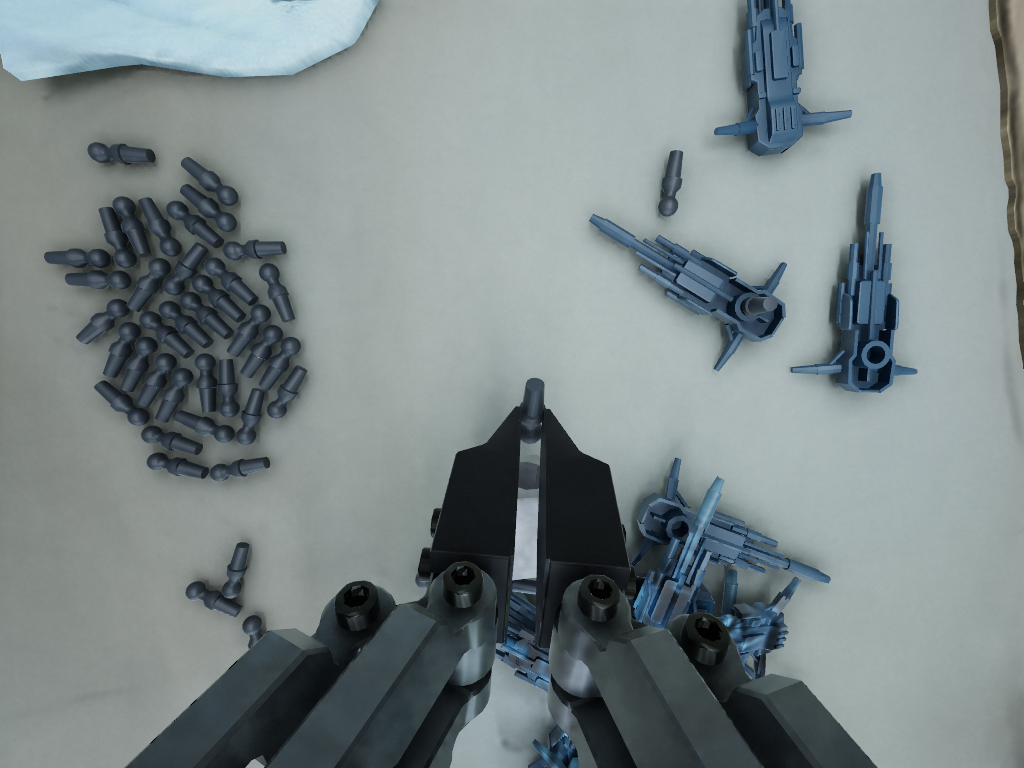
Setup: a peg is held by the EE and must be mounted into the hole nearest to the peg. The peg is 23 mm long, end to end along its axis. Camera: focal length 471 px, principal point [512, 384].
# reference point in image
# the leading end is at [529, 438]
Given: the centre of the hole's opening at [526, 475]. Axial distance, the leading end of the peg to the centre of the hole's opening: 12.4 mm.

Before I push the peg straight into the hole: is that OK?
No. Tilt the peg's back end 20° away from the camera, pivoting on its leading end. Then guide it straight in.
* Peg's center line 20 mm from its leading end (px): [534, 392]
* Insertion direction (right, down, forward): [-0.08, 0.88, 0.46]
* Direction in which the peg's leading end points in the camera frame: [-0.04, 0.67, 0.74]
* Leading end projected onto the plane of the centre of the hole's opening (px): [525, 473]
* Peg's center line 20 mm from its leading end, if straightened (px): [536, 376]
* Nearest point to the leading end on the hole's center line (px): [530, 440]
